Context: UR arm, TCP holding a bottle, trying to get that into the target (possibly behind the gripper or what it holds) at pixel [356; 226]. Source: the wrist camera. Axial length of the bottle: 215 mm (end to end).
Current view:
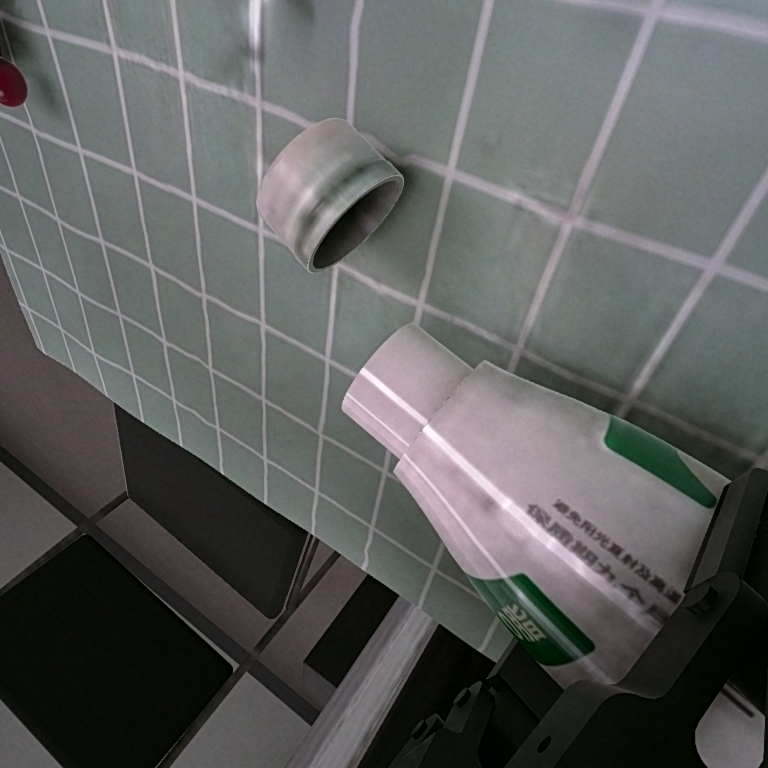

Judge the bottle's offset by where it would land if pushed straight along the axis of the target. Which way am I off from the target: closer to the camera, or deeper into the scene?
Closer to the camera.
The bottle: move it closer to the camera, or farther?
Farther
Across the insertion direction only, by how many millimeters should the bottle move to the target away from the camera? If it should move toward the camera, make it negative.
+12.4 mm
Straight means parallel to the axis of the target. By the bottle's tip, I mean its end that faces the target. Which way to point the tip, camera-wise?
Toward the camera.
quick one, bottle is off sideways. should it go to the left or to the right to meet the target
to the right
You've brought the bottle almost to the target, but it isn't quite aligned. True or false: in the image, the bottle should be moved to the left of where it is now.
False
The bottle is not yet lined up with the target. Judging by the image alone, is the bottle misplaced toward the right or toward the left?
Toward the left
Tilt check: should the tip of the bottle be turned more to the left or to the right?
right
